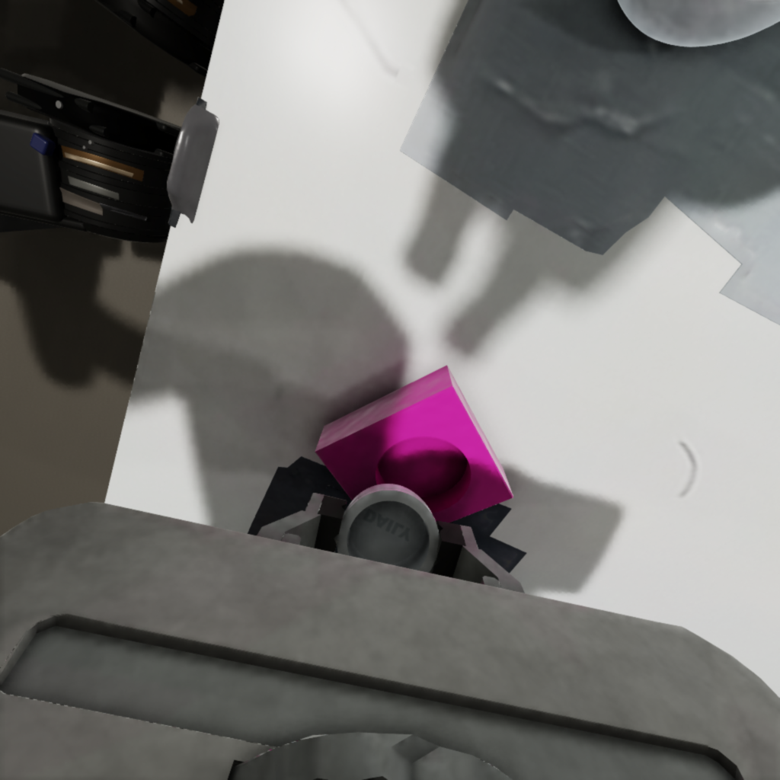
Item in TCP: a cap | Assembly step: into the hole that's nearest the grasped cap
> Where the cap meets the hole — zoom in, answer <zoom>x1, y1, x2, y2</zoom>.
<zoom>210, 310, 520, 620</zoom>
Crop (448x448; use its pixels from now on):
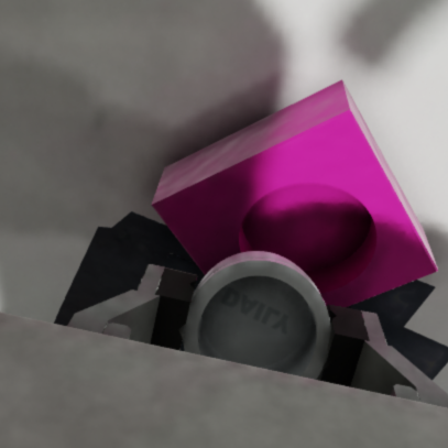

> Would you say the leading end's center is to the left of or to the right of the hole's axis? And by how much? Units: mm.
left, 16.0 mm

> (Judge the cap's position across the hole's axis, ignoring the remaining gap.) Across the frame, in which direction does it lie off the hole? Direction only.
left

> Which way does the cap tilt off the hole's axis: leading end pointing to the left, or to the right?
left

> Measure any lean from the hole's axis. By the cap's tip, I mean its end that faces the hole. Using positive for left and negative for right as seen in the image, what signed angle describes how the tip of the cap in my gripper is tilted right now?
4°

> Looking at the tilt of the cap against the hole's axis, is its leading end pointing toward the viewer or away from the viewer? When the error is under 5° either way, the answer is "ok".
away

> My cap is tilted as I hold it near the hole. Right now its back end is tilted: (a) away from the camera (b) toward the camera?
b

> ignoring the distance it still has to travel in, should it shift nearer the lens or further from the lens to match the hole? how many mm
nearer the lens, 15.9 mm
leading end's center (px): (255, 312)
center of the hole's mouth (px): (307, 241)
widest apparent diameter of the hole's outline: 138 px
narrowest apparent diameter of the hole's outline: 111 px
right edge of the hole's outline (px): (376, 241)
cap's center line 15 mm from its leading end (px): (257, 330)
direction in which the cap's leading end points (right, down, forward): [-0.04, 0.02, 1.00]
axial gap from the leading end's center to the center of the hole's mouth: 14.0 mm
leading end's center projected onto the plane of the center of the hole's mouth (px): (257, 280)
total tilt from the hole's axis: 27°
